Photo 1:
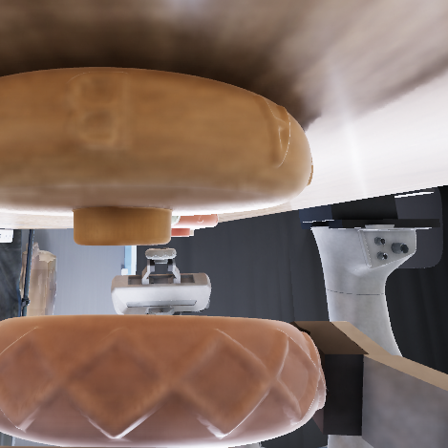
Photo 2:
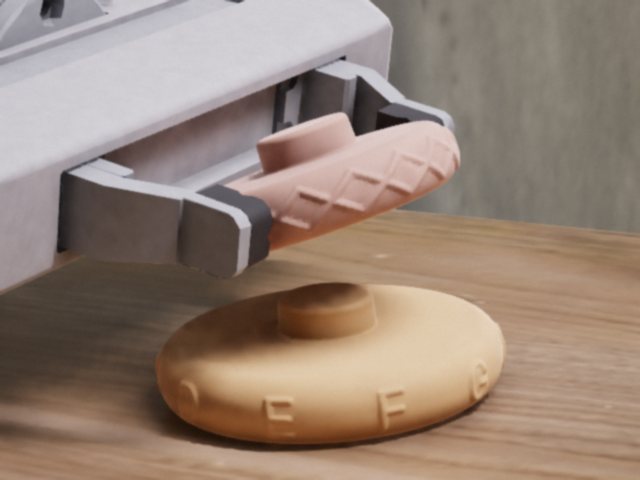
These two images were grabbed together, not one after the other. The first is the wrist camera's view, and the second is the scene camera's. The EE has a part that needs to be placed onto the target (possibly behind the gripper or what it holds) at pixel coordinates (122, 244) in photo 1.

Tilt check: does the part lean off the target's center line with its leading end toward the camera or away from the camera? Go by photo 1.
Away

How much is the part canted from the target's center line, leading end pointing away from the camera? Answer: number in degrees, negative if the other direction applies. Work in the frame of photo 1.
17

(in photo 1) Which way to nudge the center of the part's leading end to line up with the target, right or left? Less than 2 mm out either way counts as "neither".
Left

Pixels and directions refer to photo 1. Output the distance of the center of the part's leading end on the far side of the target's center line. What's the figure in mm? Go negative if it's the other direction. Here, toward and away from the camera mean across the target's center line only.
-0.5

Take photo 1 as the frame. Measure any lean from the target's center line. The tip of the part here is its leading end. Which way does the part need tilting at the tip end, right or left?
Left

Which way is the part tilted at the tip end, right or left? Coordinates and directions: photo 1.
Right
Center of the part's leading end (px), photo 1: [147, 322]
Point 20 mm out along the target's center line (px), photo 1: [121, 324]
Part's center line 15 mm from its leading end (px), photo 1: [145, 395]
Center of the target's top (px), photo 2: [324, 294]
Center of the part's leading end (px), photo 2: [332, 219]
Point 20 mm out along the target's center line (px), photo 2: [319, 223]
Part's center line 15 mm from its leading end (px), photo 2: [313, 166]
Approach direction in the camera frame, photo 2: [0.07, 0.96, 0.27]
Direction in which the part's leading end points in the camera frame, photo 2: [0.33, 0.94, 0.11]
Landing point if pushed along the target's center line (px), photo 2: [337, 288]
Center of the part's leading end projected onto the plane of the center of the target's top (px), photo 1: [146, 243]

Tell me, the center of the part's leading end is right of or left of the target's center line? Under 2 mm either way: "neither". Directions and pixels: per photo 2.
Right

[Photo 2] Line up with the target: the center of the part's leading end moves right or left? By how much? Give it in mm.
3.5 mm left

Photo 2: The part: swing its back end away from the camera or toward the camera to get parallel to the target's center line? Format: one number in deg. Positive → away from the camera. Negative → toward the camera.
-9
